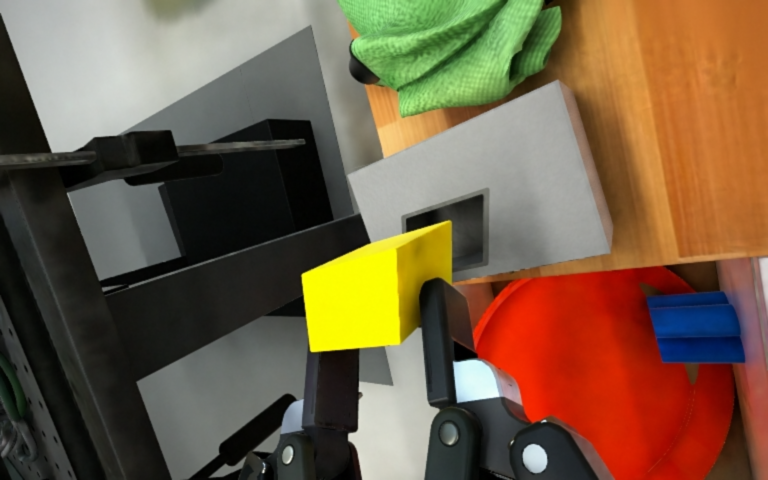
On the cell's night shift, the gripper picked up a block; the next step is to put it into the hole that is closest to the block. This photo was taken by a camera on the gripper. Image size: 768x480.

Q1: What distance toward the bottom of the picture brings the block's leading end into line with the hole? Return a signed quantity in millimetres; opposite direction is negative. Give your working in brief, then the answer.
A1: Leading end at [408, 267], hole at [442, 239]
Gap along the axis ≈ 32.8 mm
Pushed straight in, it lands at [441, 246]
Its miss has a component of 7.4 px toward the bottom of the picture
Scale that way ≈ 2.04 px/mm
Offset = 7.4 / 2.04 = 3.6 mm
So: -3.6
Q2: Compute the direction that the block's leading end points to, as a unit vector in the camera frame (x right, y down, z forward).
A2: [0.52, -0.24, 0.82]
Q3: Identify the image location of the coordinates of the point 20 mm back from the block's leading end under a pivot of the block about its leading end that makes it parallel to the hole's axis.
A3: [382, 285]
